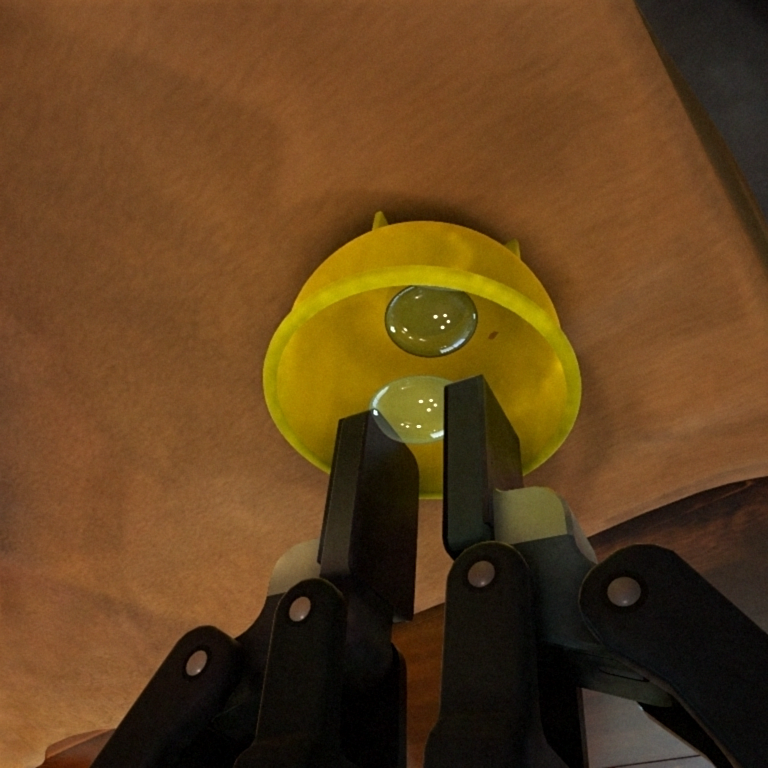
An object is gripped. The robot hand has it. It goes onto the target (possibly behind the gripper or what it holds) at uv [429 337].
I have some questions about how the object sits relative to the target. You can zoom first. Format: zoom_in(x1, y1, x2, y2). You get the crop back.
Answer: zoom_in(320, 280, 500, 460)
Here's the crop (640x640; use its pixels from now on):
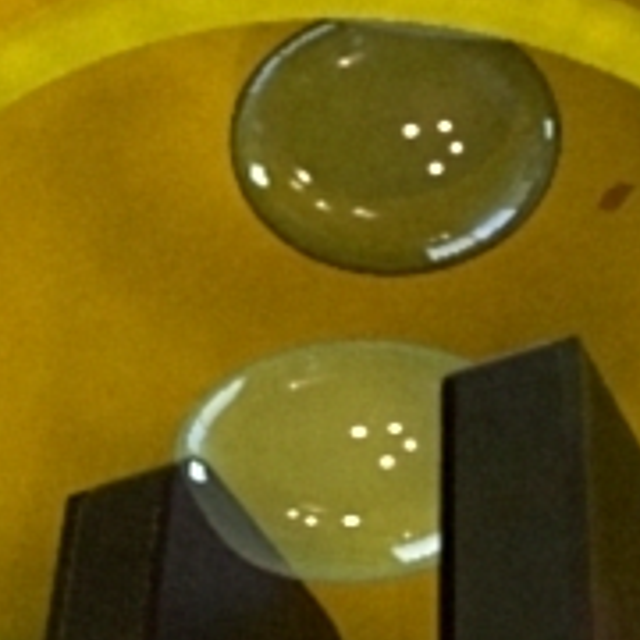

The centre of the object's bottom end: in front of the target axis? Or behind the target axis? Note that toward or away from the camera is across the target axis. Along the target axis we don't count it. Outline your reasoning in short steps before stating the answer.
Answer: Leading end at (353, 421), target at (390, 203)
Gap along the axis ≈ 14.5 mm
Pushed straight on, it lands at (364, 255)
Its miss has a component of 53.5 px away from the viewer
Scale that way ≈ 12.53 px/mm
Offset = 53.5 / 12.53 = 4.3 mm
So: behind

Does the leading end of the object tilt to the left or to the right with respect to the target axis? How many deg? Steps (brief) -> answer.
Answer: Leading end at (353, 421)
10 mm back along its center line: (359, 573)
If it were straight, that would be at (344, 552)
The difference has a component of 17.1 px to the right
At about 18.39 px/mm, that's 17.1 / 18.39 = 0.9 mm
Its tail end leans asin(0.9 / 10) = 5° that way, so its leading end points to the left
So: left, 5 degrees

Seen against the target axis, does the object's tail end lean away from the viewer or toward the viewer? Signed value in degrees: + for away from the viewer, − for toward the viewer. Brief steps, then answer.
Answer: If it were straight, the object would be seen about 45° from end-on
It's seen about 56° from end-on
Its tail end leans 56 - 45 = 11° away from the viewer, so its leading end points toward the viewer
So: +11
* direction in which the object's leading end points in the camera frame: [-0.01, -0.82, 0.58]
